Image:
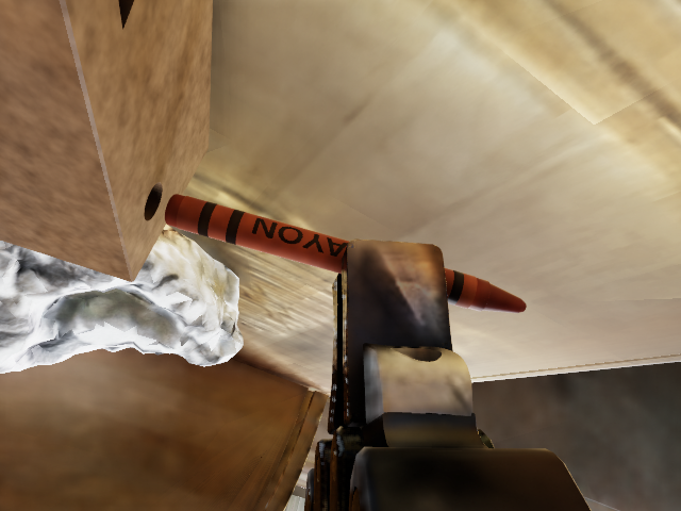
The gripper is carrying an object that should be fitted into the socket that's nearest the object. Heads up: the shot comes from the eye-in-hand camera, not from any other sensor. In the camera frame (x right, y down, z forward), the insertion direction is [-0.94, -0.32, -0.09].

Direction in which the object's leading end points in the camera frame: [-0.96, -0.27, -0.04]
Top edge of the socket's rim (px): (160, 182)
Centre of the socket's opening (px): (153, 201)
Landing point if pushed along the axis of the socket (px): (153, 203)
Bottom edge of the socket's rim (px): (146, 220)
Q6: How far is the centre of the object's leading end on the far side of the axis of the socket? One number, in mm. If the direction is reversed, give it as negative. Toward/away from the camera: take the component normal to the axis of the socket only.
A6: 0.1
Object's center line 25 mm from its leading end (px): (275, 238)
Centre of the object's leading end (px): (170, 208)
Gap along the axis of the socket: 4.1 mm
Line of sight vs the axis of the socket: 73°
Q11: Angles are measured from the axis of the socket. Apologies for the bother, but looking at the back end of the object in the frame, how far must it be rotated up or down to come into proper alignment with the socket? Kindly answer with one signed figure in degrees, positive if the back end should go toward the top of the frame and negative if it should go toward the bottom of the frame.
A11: -3°
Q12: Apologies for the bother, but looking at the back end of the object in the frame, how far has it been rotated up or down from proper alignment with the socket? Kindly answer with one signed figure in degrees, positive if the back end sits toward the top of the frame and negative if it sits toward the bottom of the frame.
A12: +3°
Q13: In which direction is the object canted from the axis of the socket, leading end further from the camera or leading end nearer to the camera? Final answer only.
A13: Further
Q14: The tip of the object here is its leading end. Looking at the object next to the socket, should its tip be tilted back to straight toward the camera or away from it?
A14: Its tip should be tilted back toward the camera.
